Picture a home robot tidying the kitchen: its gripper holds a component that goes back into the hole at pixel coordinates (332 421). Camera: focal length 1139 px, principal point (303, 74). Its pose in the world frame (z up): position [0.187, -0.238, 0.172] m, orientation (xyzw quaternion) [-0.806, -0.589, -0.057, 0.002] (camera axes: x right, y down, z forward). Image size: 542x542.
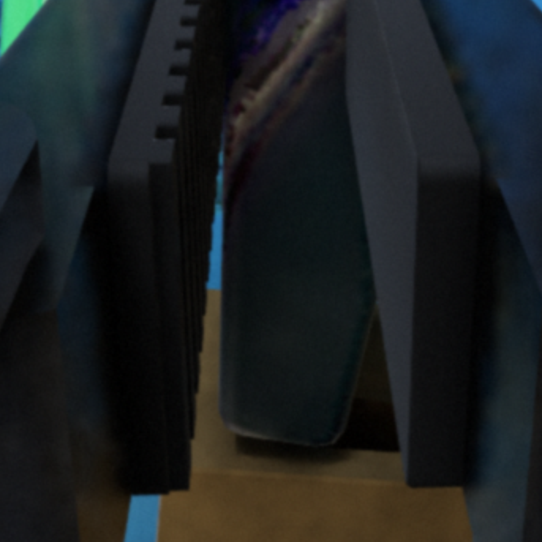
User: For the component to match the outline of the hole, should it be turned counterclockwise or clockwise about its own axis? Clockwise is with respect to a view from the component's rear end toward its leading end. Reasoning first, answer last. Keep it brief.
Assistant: Across its leading end, its midline runs from (249, 430) to (341, 430)
Matched to the hole, that would run from (249, 432) to (341, 429)
So it's rolled about 3° clockwise
Answer: counterclockwise

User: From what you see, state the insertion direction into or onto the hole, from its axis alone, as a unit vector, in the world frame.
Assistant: [0.88, -0.37, -0.30]

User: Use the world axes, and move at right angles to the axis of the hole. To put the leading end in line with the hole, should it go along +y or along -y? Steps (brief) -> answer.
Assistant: Move right ≈ 4.2 mm, along [0.43, 0.89, 0.16]
Move to the far side ≈ 6.4 mm, along [-0.21, 0.27, -0.94]
y: 4.2 × 0.89 + 6.4 × 0.27 = 5.5 mm
Answer: +y

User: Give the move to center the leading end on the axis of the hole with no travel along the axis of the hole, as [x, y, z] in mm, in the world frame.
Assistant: [0.5, 5.5, -5.3]

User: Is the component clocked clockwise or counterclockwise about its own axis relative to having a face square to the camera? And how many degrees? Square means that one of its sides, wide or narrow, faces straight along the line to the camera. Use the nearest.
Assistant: clockwise, 2°

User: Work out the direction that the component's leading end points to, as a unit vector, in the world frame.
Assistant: [0.92, -0.25, -0.29]

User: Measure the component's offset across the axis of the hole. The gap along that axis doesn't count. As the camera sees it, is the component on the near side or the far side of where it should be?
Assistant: the near side

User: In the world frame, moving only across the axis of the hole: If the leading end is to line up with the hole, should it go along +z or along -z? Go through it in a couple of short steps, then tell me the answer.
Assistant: Move right ≈ 4.2 mm, along [0.43, 0.89, 0.16]
Move to the far side ≈ 6.4 mm, along [-0.21, 0.27, -0.94]
z: 4.2 × 0.16 + 6.4 × -0.94 = -5.3 mm
Answer: -z

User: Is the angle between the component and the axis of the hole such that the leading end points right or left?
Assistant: right
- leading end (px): (295, 430)
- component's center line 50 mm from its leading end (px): (287, 23)
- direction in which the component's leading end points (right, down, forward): [0.01, 0.94, 0.35]
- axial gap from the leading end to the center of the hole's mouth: 2.6 mm
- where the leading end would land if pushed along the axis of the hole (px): (292, 449)
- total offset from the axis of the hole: 7.6 mm
